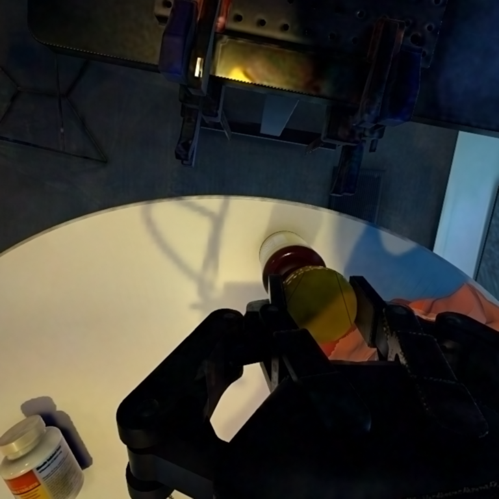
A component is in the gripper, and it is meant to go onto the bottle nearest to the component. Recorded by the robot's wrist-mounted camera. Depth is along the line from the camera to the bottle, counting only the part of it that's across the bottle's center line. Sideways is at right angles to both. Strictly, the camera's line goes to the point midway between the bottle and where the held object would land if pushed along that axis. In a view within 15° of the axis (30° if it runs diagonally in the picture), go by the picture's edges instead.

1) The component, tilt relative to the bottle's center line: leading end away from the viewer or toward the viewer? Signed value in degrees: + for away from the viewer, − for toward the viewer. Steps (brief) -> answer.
If it were straight, the component would be seen about 25° from end-on
It's seen about 17° from end-on
Its tail end leans 25 - 17 = 8° toward the viewer, so its leading end points away from the viewer
Answer: 8

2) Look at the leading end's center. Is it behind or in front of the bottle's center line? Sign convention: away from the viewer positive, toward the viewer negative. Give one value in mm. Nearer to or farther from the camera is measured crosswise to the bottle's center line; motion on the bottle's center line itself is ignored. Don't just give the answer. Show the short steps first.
Leading end at [313, 300], bottle at [301, 289]
Gap along the axis ≈ 29.2 mm
Pushed straight on, it lands at [303, 283]
Its miss has a component of 4.2 px toward the viewer
Scale that way ≈ 1.41 px/mm
Offset = 4.2 / 1.41 = 3.0 mm
Answer: -3.0

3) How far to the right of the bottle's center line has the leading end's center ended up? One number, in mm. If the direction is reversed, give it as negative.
3.5
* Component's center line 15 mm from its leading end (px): [319, 306]
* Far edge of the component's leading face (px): [329, 330]
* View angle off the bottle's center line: 22°
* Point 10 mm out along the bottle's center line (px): [303, 295]
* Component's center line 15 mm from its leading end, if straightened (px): [319, 311]
